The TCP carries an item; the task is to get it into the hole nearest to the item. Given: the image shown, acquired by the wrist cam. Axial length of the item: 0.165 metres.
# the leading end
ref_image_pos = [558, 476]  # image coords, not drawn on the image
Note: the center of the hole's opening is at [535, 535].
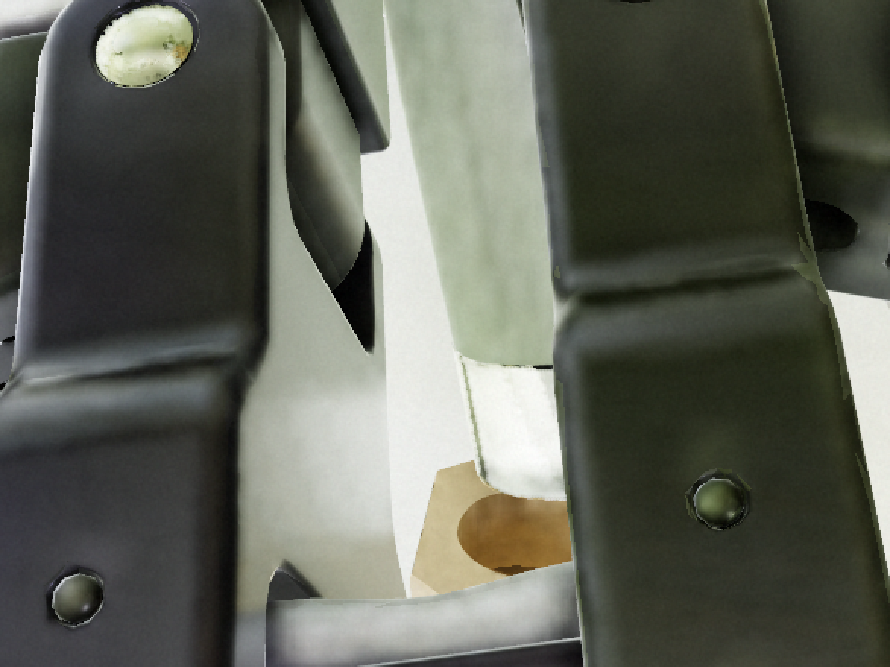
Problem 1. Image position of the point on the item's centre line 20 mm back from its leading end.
[528, 307]
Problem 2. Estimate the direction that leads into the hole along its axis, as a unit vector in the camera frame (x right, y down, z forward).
[-0.05, 0.66, 0.75]
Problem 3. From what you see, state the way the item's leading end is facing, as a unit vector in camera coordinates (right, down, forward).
[0.12, 0.81, 0.57]
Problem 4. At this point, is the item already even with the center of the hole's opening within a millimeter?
no
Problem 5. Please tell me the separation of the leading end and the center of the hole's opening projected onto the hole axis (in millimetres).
15
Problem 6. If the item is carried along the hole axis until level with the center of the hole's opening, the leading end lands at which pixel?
[553, 562]
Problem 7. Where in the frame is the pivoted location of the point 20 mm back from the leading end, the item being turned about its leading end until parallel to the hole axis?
[565, 341]
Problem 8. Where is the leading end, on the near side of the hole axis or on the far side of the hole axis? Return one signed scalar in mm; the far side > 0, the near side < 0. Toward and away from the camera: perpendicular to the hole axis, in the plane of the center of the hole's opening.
-3
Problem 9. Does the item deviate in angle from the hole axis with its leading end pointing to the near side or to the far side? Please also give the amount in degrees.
14° to the near side
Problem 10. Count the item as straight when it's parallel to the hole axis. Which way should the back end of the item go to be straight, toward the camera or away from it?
Toward the camera, by 14°.
